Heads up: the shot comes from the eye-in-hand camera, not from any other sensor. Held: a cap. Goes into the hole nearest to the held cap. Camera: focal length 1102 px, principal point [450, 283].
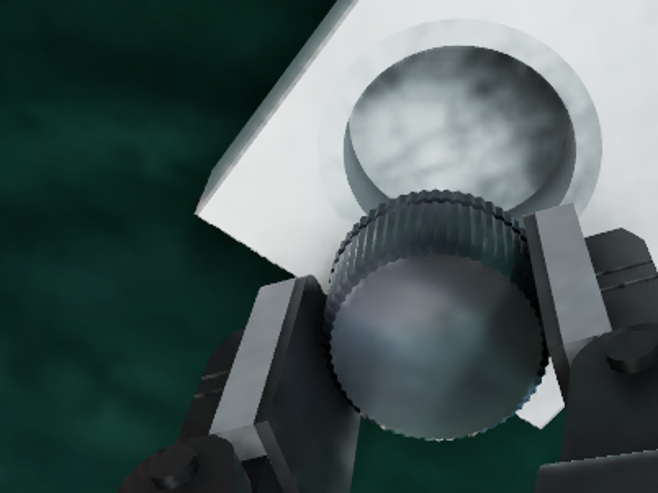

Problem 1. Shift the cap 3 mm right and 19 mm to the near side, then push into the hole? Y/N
No. Swing the cap's tail end 7 deg to the far side, pivoting on its leading end. Then make that move, and guide it straight in.
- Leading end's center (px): [437, 289]
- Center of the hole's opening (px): [459, 156]
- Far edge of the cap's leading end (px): [437, 383]
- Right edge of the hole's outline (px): [576, 158]
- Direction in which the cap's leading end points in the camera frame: [0.00, -0.44, 0.90]
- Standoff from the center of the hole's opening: 4 mm
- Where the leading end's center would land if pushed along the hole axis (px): [438, 276]
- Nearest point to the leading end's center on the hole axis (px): [459, 168]
